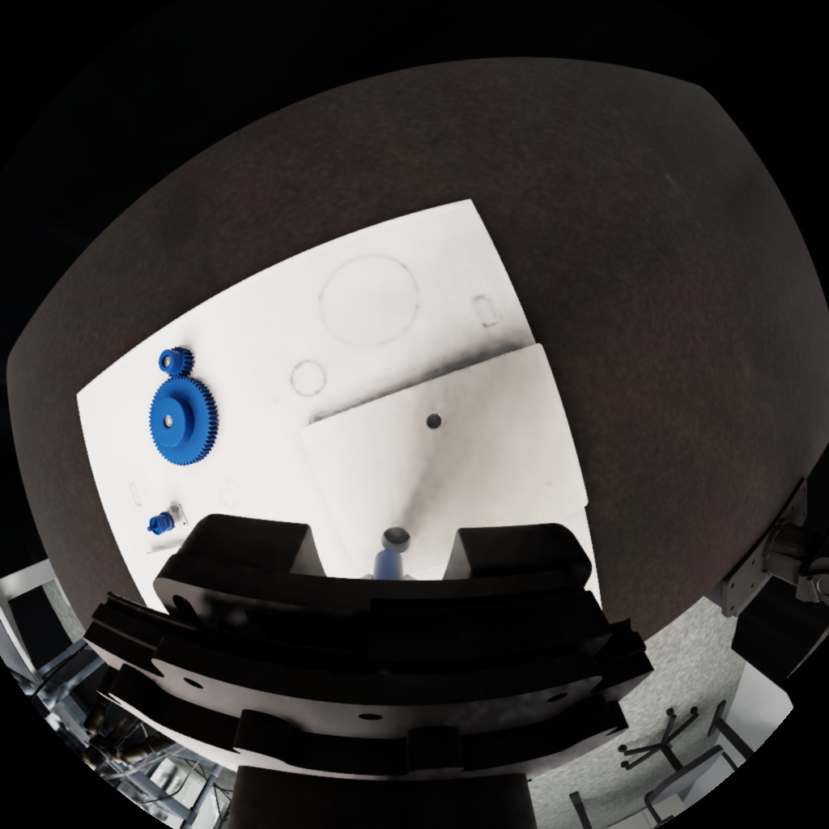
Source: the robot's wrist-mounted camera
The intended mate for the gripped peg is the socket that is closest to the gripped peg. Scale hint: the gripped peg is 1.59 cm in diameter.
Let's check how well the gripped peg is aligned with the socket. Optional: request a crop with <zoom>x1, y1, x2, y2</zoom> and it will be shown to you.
<zoom>340, 490, 440, 590</zoom>
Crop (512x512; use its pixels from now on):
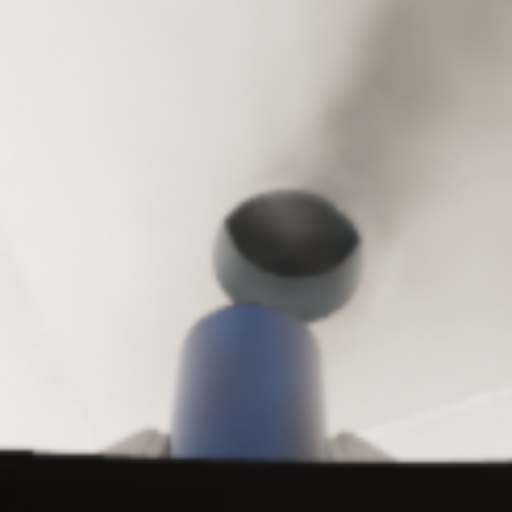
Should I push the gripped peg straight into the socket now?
Not yet. Tilt the gripped peg's rear end 3 deg left, pivoting on its leading end. Shift the gripped peg 2 mm right and 8 mm toward the camera. Then push it straight in.
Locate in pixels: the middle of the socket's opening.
(288,258)
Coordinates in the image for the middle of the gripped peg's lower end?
(250,365)
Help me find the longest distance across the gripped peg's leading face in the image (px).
146 px
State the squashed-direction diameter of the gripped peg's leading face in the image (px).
126 px
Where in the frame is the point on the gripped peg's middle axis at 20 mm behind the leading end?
(248,449)
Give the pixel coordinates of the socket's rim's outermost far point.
(277,324)
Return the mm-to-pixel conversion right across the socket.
8.8
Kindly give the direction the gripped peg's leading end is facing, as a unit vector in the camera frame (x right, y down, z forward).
[-0.06, 0.00, 1.00]
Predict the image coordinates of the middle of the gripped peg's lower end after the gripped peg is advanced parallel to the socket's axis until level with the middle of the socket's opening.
(258,319)
